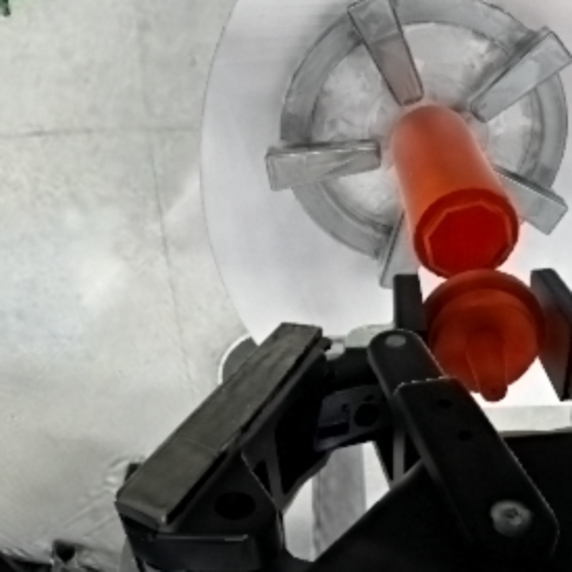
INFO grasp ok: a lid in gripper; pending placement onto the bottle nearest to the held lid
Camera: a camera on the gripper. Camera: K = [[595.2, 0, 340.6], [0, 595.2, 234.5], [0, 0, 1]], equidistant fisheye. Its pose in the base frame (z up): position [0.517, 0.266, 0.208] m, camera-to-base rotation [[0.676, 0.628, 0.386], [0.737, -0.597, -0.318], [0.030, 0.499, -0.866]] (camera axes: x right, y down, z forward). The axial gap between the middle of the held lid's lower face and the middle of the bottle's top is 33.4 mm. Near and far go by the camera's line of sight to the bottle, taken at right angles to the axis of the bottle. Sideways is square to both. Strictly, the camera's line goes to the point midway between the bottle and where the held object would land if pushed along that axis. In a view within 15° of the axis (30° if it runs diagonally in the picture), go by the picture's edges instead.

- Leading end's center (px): [479, 327]
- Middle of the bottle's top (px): [469, 242]
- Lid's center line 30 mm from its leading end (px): [498, 387]
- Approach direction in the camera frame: [-0.03, -0.50, 0.87]
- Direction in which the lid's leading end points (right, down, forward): [0.06, -0.32, 0.95]
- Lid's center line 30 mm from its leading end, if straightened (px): [505, 406]
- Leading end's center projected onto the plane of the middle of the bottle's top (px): [456, 262]
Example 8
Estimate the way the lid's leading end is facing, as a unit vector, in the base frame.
[0.20, -0.07, -0.98]
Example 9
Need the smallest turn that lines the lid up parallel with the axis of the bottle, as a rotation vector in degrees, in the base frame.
[4, 12, 0]
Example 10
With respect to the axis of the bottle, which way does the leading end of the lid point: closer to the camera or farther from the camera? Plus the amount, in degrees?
Farther, 12°
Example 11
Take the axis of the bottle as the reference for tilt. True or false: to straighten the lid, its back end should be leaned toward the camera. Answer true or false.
false
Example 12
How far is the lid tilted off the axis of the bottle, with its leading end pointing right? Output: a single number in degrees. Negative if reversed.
0
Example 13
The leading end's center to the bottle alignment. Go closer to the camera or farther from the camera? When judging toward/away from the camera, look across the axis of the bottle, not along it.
Closer
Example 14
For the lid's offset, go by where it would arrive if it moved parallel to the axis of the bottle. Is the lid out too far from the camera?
Yes
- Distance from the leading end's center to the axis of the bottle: 8.0 mm
